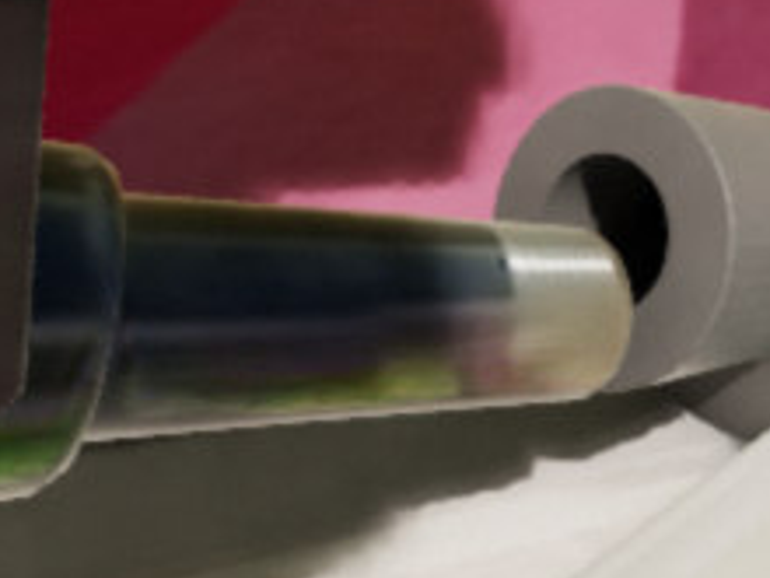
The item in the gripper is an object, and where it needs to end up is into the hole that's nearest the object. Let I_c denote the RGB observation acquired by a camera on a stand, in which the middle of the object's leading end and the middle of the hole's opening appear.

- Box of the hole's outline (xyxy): [540, 153, 668, 315]
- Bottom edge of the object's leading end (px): [582, 398]
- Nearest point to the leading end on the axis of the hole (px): [563, 235]
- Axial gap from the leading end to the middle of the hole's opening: 8.2 mm
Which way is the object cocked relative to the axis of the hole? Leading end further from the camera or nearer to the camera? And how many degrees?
14 deg nearer
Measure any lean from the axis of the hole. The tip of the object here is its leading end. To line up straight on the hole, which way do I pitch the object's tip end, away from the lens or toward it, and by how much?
Away from the lens, 14°
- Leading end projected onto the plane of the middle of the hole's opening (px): [621, 306]
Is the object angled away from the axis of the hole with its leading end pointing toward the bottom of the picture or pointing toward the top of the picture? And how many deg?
5 deg down
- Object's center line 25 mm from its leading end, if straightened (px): [437, 331]
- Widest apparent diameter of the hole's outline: 163 px
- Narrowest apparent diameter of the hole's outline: 127 px
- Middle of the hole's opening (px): [601, 233]
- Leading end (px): [583, 311]
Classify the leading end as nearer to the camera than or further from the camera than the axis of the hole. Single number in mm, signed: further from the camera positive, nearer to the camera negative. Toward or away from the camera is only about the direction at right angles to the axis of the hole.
-2.5
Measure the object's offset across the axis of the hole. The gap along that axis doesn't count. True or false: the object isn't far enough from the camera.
True
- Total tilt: 15 deg
